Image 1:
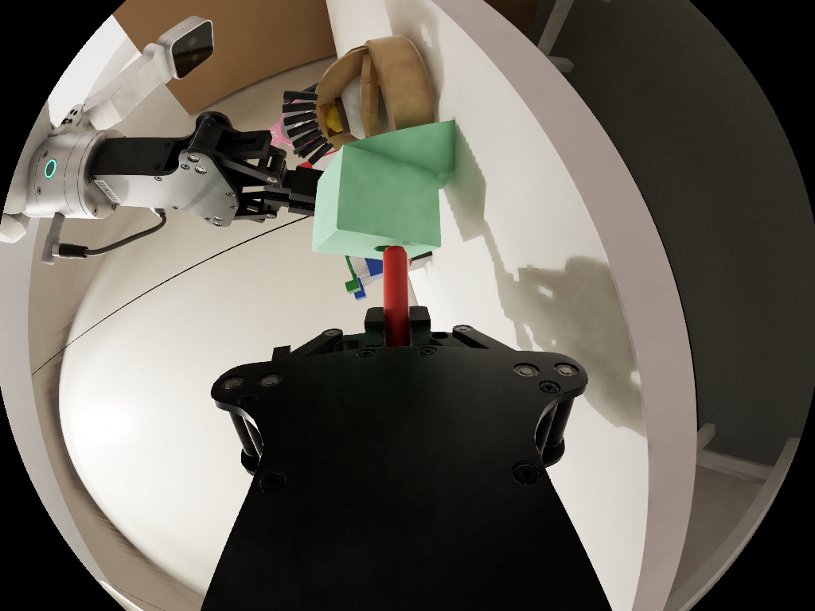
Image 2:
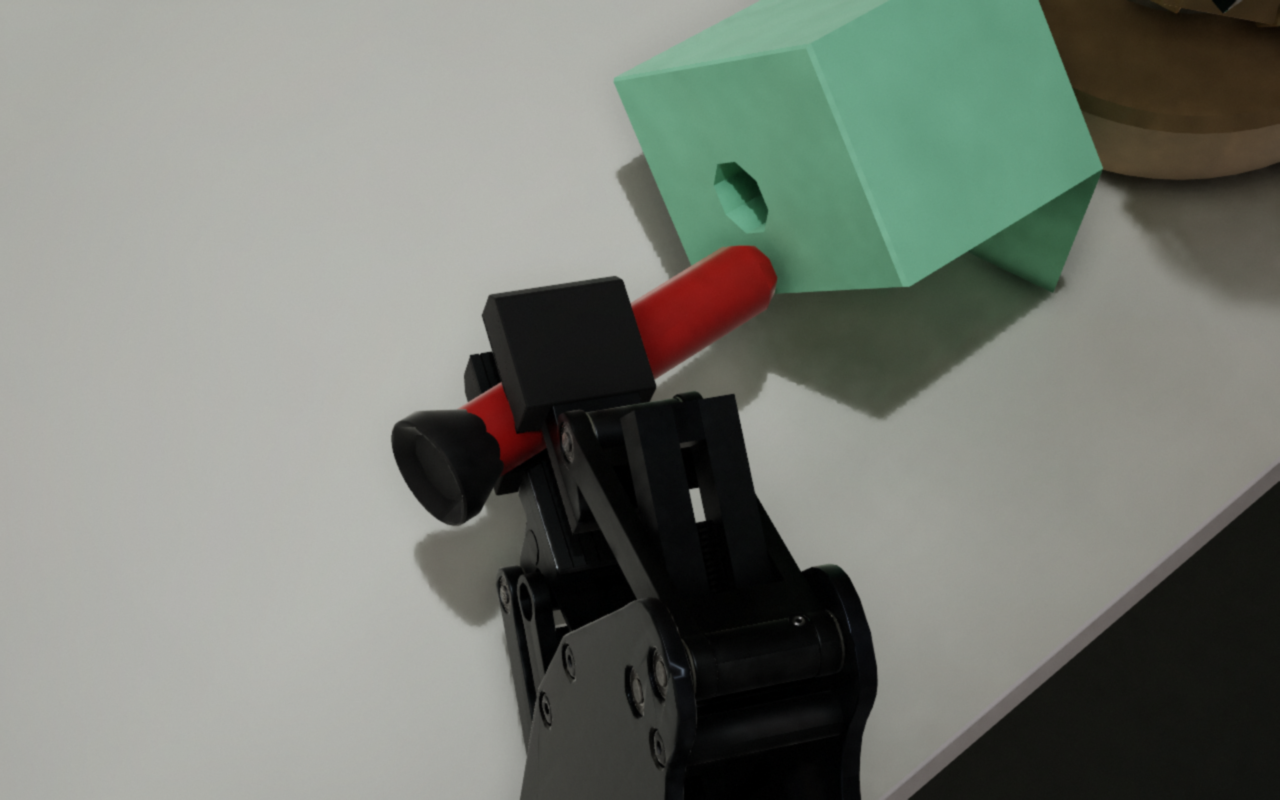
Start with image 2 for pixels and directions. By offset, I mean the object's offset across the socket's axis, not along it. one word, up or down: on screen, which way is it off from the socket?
down
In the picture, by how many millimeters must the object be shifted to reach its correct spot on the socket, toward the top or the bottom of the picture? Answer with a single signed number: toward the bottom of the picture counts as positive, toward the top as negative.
-10.0 mm
